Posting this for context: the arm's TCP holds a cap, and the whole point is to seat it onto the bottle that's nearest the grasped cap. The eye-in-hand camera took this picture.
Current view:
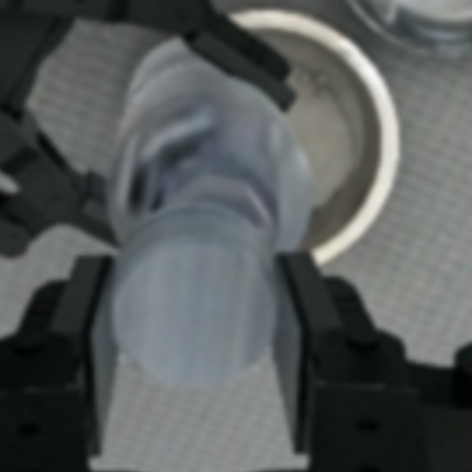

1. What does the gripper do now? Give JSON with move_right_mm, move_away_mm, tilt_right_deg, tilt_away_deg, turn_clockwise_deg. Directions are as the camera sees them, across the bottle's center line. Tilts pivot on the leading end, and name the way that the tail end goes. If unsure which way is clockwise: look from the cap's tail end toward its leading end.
{"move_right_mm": 5.7, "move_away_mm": 3.6, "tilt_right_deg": 1, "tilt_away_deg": -3, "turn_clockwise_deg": 0}

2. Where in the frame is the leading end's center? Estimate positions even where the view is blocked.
(194, 277)

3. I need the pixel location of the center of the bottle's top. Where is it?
(217, 244)

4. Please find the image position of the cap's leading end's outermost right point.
(273, 269)

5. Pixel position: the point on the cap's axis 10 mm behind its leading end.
(194, 301)

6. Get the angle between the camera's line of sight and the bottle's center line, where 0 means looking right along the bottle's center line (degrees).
21

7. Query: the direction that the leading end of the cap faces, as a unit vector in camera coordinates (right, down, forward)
[0.01, -0.45, 0.89]

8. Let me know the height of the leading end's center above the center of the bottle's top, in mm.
25.6

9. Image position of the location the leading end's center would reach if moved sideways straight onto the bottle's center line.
(224, 290)

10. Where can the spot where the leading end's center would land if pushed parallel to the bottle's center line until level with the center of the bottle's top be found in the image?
(191, 232)

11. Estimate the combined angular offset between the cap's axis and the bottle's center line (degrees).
4
